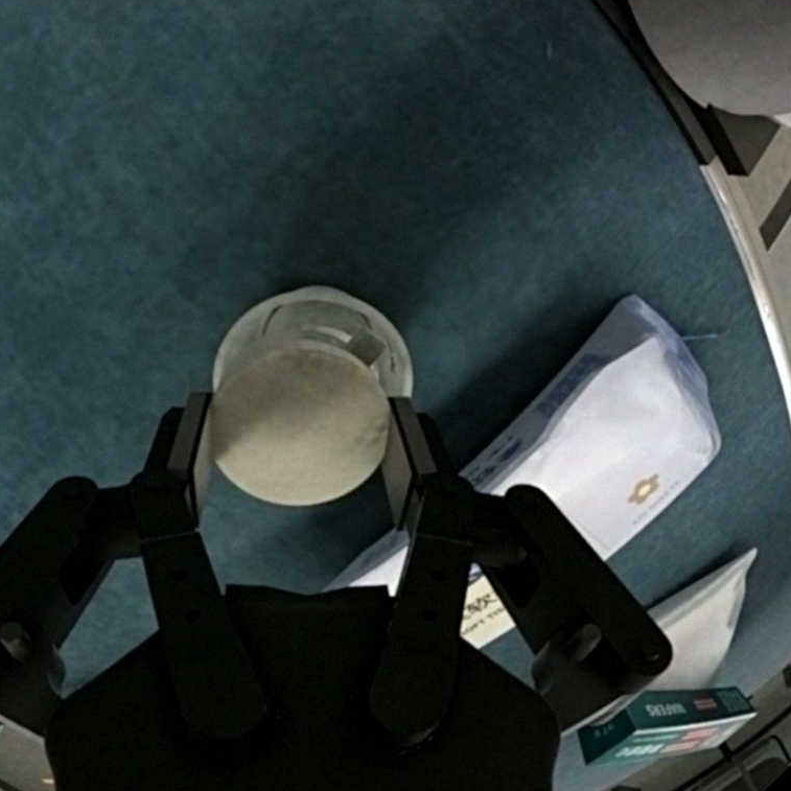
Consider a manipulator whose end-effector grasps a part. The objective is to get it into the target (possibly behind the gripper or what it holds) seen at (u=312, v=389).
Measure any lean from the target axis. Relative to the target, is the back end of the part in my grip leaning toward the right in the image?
Yes
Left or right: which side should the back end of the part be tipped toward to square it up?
Left
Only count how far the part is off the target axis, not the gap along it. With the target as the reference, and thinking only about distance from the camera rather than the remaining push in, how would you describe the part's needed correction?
Further from the camera
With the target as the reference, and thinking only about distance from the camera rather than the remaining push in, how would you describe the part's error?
Closer to the camera than the target
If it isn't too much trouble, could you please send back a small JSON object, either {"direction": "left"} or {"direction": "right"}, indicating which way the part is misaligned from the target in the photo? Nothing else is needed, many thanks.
{"direction": "left"}
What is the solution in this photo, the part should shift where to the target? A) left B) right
B
